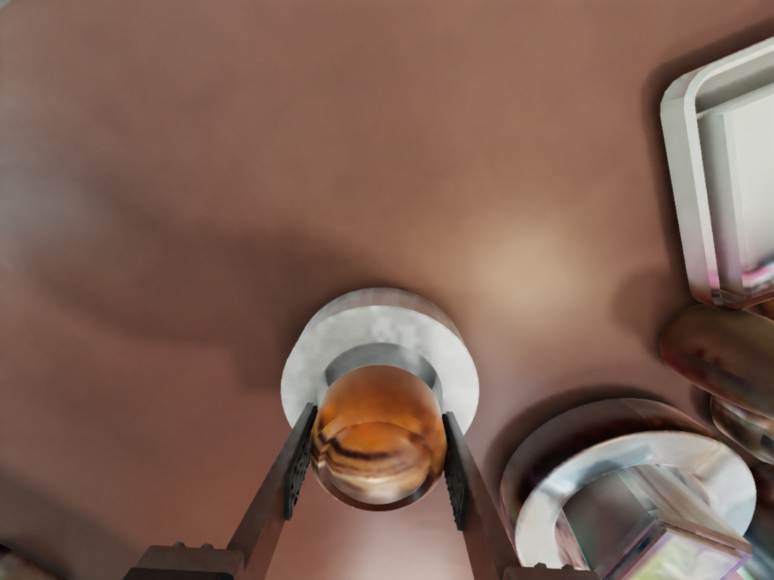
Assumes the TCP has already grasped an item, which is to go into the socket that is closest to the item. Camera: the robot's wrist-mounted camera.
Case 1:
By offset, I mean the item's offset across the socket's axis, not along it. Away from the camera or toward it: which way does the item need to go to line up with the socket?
toward
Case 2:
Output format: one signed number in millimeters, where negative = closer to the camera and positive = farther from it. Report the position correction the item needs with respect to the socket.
-6.3
